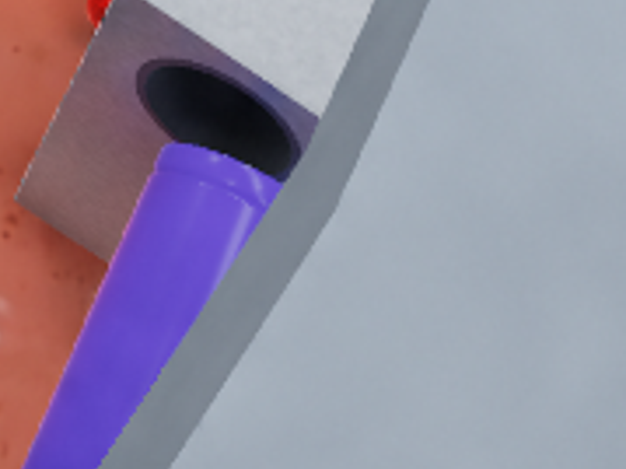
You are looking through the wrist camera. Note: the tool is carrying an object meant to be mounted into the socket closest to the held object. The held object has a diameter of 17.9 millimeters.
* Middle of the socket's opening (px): (217, 122)
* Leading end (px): (231, 170)
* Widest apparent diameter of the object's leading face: 145 px
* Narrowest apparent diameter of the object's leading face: 33 px
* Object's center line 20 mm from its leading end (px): (167, 319)
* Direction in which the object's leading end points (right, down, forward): [0.39, -0.91, 0.15]
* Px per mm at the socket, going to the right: 8.2
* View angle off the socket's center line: 63.1 deg
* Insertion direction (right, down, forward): [0.49, -0.80, 0.35]
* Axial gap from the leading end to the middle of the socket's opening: 2.7 mm
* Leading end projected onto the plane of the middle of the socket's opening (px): (241, 153)
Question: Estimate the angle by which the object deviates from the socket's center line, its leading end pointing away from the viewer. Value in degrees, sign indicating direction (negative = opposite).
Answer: -11.9
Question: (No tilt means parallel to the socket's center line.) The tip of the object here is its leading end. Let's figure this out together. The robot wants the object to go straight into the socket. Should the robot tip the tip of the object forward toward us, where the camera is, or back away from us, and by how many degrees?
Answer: Back away from us, 11.9 degrees.
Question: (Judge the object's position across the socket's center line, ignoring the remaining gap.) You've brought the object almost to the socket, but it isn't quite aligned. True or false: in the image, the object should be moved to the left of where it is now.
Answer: True
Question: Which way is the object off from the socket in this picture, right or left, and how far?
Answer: Right, 4.5 mm
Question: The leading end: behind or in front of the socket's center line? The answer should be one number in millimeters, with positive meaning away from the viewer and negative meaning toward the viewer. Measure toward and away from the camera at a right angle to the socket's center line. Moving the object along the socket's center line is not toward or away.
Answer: 3.8
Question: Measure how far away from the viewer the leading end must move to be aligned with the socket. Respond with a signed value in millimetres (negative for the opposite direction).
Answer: -3.8
